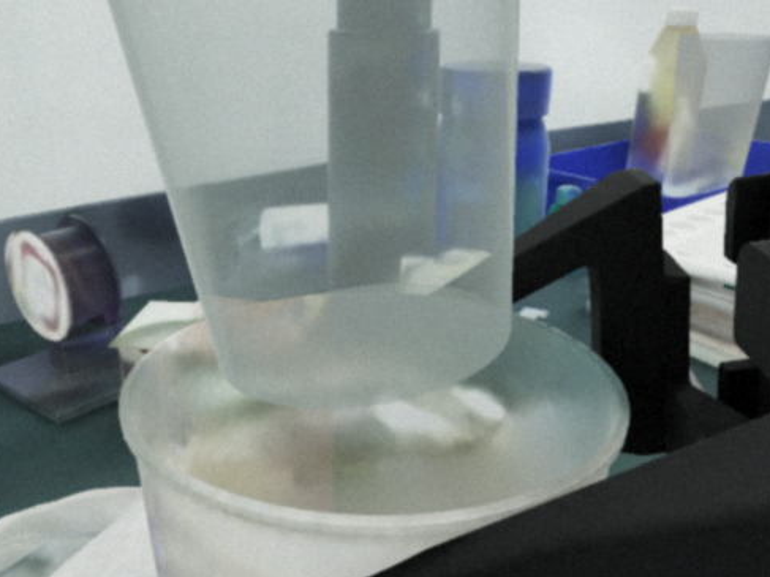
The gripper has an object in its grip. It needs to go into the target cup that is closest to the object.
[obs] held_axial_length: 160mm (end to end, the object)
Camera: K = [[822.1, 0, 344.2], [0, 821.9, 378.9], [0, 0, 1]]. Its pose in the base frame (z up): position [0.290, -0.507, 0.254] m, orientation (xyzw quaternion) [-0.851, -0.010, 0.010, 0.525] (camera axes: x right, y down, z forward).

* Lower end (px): [363, 337]
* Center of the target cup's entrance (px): [372, 376]
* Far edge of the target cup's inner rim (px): [372, 293]
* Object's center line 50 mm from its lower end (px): [322, 38]
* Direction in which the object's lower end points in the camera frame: [0.13, 0.88, 0.45]
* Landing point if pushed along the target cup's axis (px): [362, 366]
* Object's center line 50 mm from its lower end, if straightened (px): [364, 35]
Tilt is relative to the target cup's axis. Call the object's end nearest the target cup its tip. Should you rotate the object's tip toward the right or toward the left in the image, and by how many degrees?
Toward the left, 7.3°
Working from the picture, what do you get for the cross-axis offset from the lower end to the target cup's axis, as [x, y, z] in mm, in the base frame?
[1.8, -4.3, 0.0]
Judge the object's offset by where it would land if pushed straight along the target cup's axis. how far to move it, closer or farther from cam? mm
closer, 4.3 mm
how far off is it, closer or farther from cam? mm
farther, 4.3 mm
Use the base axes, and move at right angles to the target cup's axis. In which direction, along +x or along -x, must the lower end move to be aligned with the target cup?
+x
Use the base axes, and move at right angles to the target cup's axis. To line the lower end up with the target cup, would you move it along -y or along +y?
-y
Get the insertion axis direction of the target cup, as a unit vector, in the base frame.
[0.00, 0.00, -1.00]
